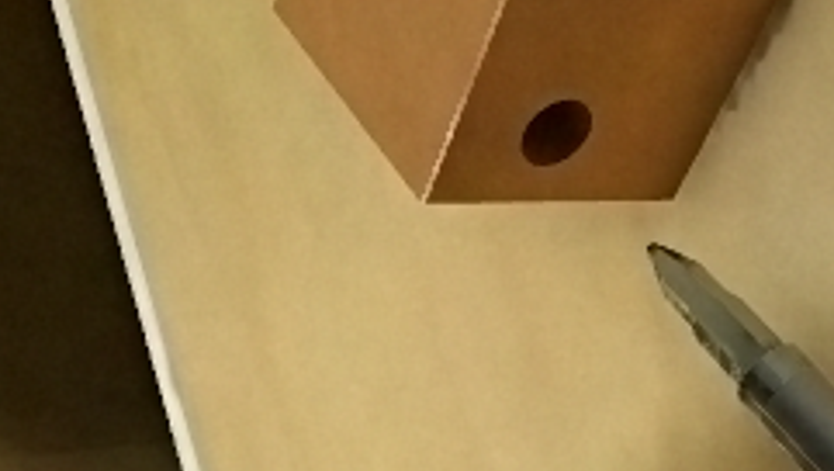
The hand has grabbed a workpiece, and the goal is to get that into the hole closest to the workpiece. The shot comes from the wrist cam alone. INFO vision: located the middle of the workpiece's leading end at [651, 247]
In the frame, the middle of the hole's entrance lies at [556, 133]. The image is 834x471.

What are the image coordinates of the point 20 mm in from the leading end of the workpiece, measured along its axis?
[757, 361]
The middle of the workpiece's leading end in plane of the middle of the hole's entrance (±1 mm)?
no
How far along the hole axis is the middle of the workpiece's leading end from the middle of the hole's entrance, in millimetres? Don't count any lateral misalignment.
23 mm
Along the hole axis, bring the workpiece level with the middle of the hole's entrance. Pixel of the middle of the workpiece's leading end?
[549, 127]
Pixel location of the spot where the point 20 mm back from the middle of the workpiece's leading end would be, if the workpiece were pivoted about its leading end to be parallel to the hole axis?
[751, 364]
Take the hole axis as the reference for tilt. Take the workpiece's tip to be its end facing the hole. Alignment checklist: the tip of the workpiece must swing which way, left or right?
right
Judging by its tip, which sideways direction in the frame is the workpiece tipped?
Left
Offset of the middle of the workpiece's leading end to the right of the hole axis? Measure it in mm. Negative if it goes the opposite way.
0
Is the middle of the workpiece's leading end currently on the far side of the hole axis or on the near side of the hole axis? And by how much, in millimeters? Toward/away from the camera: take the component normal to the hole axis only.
near side, 2 mm
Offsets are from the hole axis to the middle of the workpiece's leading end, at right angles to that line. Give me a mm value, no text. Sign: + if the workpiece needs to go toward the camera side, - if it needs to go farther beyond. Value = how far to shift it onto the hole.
-2
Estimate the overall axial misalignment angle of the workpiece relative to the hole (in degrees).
2°
